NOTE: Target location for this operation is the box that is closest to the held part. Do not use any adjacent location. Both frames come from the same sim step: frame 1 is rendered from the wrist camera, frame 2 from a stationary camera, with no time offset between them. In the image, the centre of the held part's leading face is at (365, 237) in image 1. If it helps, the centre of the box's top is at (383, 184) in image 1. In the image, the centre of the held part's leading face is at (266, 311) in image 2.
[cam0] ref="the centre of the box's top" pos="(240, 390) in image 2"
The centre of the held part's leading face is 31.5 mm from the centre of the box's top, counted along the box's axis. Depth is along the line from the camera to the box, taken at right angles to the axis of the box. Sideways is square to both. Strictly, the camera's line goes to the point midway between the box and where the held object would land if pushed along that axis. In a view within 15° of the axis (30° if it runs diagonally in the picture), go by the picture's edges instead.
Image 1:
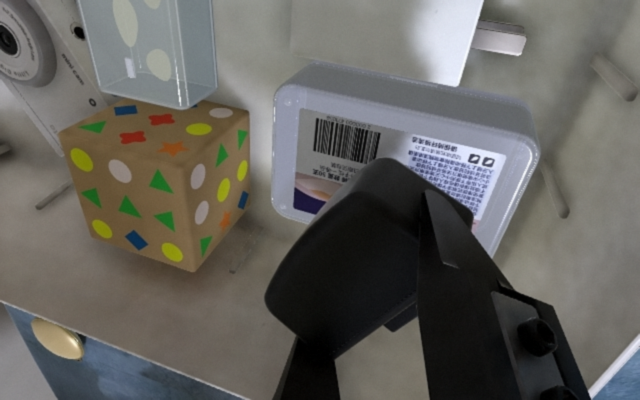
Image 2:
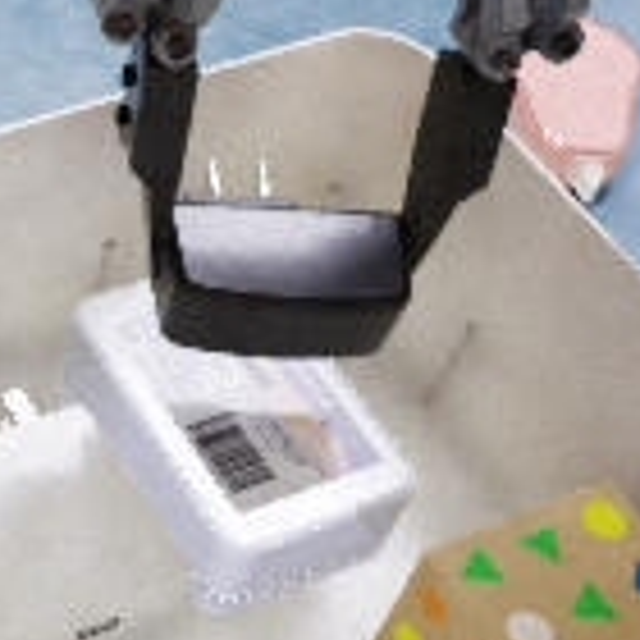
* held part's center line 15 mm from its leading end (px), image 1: (348, 268)
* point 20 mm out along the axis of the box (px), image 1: (371, 216)
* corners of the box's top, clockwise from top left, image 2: (62, 302), (245, 244), (432, 484), (234, 558)
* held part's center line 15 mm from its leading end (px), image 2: (282, 275)
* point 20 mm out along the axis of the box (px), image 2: (258, 342)
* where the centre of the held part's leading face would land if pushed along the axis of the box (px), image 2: (238, 388)
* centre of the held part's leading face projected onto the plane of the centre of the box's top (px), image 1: (385, 184)

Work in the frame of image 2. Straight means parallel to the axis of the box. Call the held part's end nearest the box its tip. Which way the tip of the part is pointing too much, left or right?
It points too much to the left.

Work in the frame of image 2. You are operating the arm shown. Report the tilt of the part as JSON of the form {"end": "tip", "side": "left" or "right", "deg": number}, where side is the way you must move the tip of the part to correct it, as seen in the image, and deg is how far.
{"end": "tip", "side": "right", "deg": 2}

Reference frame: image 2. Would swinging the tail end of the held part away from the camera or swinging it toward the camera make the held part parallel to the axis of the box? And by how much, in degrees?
4° away

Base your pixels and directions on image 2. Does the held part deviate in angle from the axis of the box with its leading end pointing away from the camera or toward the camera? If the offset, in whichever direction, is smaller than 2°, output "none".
away

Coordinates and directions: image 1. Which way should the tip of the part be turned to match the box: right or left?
Left

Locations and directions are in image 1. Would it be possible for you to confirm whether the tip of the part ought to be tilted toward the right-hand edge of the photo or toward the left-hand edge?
It ought to be tilted toward the left-hand edge.
